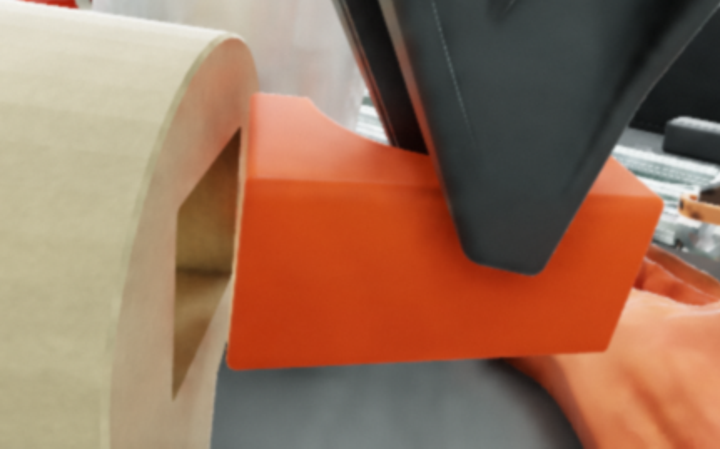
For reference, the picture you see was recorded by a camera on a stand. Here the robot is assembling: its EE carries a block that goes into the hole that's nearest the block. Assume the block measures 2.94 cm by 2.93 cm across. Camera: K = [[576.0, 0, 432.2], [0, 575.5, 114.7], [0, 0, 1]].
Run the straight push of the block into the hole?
No. Swing the block's rear end 5.3 deg toward the bottom of the picture and 11.6 deg nearer to the camera, pivoting on its leading end. Roll it 2.2 deg clockwise, as seen from its rear end. Move the block 4.9 mm toward the bottom of the picture and 7.4 mm further from the camera. Then slide it straight in.
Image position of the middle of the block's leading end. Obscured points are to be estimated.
x=238, y=219
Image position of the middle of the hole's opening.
x=210, y=249
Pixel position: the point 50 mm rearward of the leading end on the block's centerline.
x=541, y=228
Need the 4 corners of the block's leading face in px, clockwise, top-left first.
x=250, y=89, x=245, y=179, x=224, y=375, x=234, y=244
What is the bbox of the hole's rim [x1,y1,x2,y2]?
[171, 123, 241, 406]
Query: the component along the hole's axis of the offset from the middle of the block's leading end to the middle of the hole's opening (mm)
4.7 mm
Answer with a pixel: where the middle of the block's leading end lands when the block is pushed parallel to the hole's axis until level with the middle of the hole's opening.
x=205, y=215
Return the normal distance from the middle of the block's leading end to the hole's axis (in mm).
8.9 mm
